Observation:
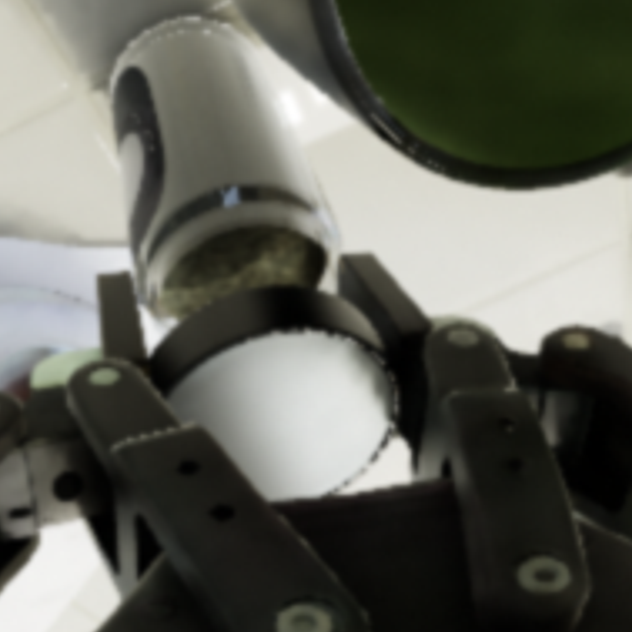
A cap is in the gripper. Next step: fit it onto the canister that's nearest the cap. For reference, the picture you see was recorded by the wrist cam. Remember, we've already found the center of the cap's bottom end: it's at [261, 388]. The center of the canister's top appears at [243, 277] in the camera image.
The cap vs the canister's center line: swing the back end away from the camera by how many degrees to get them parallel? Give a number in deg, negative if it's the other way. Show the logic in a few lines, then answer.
If it were straight, the cap would be seen about 52° from end-on
It's seen about 43° from end-on
Its back end leans 52 - 43 = 9° closer to the camera, so its leading end points farther from the camera
So: +9
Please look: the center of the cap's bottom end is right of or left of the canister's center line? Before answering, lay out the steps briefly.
Leading end at [261, 388], canister at [243, 277]
Gap along the axis ≈ 28.4 mm
Pushed straight on, it lands at [234, 281]
Its miss has a component of 9.6 px left
Scale that way ≈ 4.94 px/mm
Offset = 9.6 / 4.94 = 1.9 mm
So: left
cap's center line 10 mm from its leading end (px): [273, 426]
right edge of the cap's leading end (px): [380, 351]
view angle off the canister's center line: 44°
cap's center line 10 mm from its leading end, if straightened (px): [272, 432]
